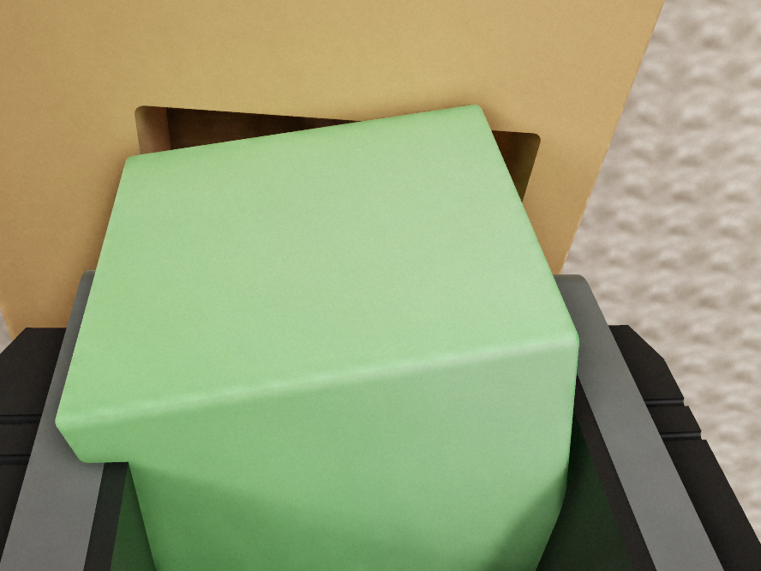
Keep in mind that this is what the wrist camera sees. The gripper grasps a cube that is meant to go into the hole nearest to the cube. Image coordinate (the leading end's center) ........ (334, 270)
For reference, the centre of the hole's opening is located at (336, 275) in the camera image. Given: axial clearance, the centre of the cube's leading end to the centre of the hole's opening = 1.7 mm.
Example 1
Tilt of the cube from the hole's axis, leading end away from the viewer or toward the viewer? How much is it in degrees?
away, 4°
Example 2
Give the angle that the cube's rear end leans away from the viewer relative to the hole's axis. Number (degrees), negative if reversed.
-4
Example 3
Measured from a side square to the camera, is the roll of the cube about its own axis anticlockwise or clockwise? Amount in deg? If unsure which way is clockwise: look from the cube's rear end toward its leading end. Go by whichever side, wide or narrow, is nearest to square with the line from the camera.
anticlockwise, 6°
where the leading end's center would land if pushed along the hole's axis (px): (334, 261)
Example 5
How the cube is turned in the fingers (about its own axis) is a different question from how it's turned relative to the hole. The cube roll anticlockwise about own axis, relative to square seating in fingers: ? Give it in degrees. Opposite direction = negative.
12
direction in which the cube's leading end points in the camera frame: [-0.14, -0.71, 0.69]
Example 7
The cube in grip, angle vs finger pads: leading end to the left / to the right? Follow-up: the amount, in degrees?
0°
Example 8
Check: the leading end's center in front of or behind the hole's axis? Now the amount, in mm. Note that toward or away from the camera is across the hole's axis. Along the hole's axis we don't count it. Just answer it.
in front, 2.3 mm
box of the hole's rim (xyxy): [133, 104, 543, 386]
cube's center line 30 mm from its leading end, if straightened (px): (354, 487)
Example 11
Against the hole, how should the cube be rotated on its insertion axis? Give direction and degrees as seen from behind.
Clockwise 13°
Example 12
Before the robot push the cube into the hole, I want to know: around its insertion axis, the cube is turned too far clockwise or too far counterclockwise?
Too far counterclockwise
